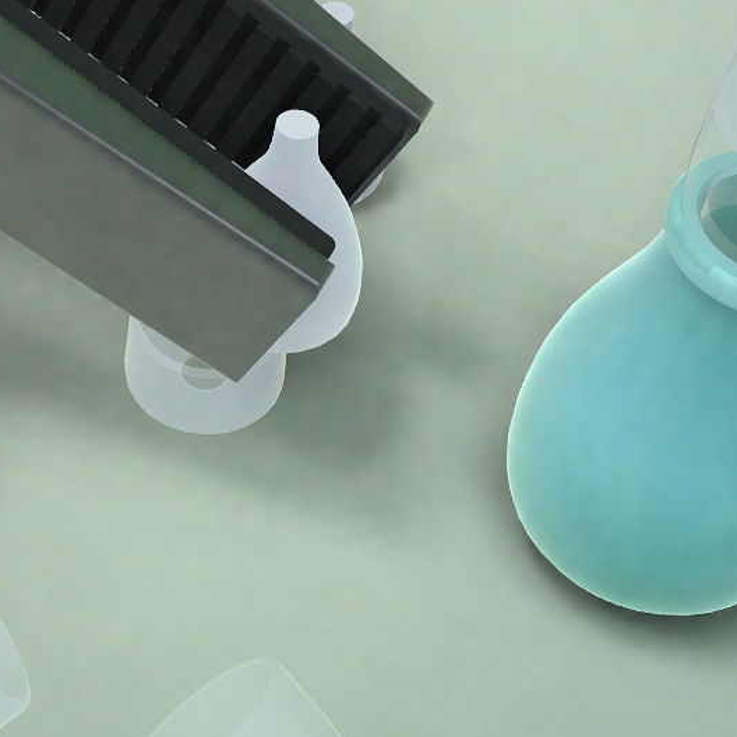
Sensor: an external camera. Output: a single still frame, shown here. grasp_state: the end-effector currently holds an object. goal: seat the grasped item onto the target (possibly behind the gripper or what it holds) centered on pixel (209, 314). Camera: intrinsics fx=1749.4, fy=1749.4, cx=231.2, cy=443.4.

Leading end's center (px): [274, 290]
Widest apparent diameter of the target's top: 159 px
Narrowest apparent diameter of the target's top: 120 px
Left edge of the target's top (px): [130, 305]
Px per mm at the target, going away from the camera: 6.3
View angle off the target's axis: 41°
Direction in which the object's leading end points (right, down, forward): [-0.08, 0.60, 0.79]
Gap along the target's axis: 6.9 mm
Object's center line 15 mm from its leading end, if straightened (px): [286, 201]
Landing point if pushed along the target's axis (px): [268, 328]
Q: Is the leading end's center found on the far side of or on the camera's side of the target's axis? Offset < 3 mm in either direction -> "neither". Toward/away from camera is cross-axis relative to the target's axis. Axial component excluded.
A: neither
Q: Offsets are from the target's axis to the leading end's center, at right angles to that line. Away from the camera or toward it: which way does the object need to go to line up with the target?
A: away
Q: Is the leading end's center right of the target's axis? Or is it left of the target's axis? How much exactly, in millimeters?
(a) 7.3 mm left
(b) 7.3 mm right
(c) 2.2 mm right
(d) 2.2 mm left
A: b
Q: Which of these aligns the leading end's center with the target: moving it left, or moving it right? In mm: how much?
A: 7.3 mm left
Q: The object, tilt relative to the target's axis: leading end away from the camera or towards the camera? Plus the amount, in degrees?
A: 1° towards
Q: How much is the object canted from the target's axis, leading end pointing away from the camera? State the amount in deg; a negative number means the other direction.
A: -1
